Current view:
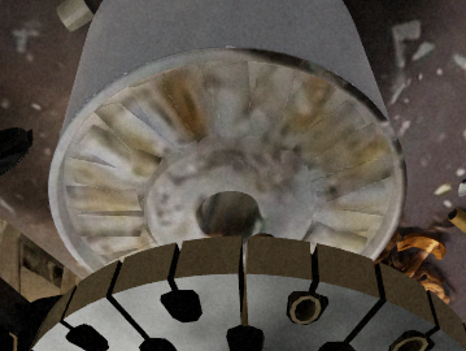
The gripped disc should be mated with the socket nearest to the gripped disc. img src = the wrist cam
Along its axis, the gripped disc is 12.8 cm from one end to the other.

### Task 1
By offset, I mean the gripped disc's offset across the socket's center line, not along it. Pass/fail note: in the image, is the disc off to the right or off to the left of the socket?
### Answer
Off to the right
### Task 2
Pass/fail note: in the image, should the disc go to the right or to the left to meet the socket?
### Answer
To the left
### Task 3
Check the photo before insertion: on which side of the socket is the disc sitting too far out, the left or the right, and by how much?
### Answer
The right, 12 mm
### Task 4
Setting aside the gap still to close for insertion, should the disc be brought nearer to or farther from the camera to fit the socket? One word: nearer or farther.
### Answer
nearer
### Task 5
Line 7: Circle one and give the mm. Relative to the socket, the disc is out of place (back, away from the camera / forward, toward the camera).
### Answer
Back, away from the camera, 11 mm
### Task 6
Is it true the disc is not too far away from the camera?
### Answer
No
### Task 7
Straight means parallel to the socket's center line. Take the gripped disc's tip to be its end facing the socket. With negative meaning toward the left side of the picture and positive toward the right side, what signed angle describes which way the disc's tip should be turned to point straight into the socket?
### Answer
-6°
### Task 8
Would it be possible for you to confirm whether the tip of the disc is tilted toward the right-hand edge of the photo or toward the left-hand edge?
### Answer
It is tilted toward the right-hand edge.
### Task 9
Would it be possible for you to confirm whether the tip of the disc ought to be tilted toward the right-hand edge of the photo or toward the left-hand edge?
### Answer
It ought to be tilted toward the left-hand edge.
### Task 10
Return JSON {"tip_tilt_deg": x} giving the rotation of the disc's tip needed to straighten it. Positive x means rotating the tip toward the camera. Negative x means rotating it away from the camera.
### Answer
{"tip_tilt_deg": 9}
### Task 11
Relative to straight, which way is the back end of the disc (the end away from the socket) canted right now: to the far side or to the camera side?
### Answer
Camera side
